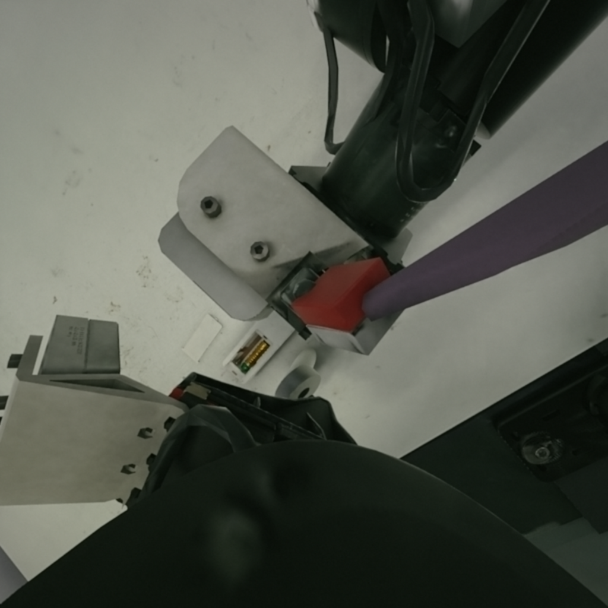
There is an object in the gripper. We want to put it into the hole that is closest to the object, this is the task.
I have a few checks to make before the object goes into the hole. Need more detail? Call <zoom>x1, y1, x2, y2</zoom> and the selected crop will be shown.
<zoom>260, 350, 360, 450</zoom>
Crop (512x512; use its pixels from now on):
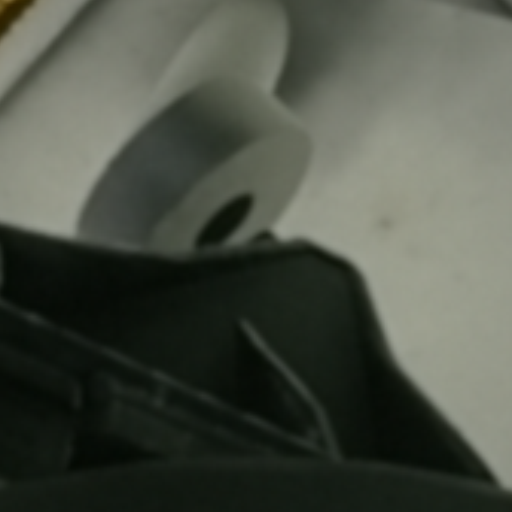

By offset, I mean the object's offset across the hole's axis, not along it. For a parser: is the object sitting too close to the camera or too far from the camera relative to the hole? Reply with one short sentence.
It is too close to the camera.

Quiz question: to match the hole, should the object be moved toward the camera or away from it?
Away from it

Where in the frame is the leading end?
x=245, y=245

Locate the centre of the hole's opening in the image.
x=224, y=224

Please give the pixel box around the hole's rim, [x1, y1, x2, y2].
[193, 193, 253, 254]

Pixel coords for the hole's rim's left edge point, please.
x=194, y=253

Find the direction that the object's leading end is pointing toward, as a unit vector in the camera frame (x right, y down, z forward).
[-0.66, -0.52, 0.54]

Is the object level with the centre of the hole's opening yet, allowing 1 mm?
no

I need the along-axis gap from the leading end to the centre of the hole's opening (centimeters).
0.84 cm

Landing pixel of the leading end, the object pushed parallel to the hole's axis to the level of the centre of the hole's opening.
x=212, y=209
